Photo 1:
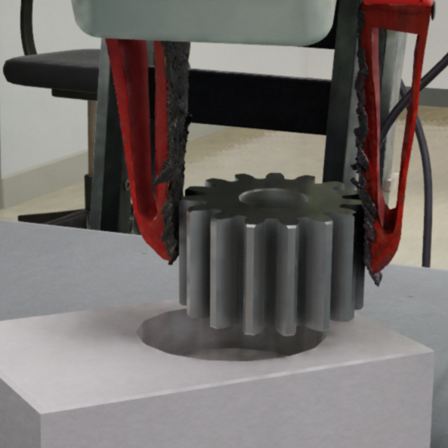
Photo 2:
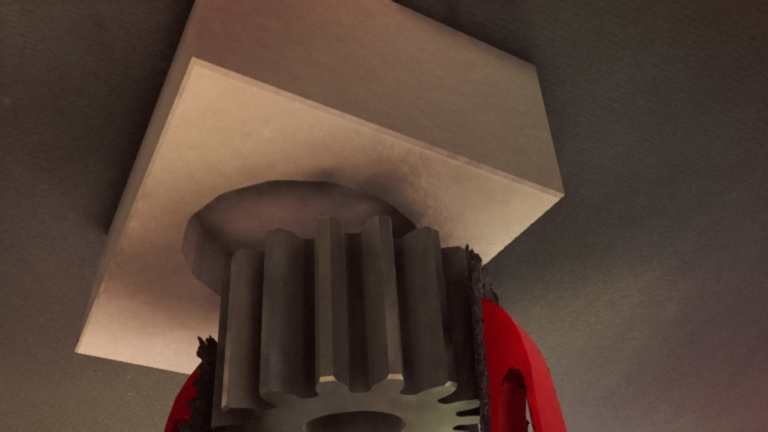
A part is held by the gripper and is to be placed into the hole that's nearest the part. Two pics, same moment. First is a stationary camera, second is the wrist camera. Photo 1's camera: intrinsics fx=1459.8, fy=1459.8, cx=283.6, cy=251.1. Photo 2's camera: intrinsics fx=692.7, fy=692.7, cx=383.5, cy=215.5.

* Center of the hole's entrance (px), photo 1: (231,331)
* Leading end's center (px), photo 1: (271,302)
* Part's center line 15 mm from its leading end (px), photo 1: (272,240)
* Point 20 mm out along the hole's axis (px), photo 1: (232,248)
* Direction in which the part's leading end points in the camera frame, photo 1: [-0.02, 0.95, 0.32]
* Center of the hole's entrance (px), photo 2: (304,258)
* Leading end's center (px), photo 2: (349,281)
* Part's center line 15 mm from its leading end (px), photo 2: (352,364)
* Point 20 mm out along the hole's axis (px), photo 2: (298,358)
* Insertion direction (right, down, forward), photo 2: [-0.02, -0.79, 0.61]
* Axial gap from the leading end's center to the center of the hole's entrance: 0.008 m
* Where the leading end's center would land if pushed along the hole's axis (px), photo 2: (349,245)
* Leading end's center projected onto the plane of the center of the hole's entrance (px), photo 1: (270,333)

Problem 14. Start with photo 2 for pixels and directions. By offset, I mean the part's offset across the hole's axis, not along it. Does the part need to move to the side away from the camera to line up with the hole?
Yes

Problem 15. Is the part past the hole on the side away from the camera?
No

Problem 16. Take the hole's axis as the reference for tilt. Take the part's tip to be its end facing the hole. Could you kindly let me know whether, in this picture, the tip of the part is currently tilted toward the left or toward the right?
The tip is tilted toward the left.

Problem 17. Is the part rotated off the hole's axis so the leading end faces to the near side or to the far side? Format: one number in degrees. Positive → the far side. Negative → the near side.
-4

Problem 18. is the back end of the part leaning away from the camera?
yes
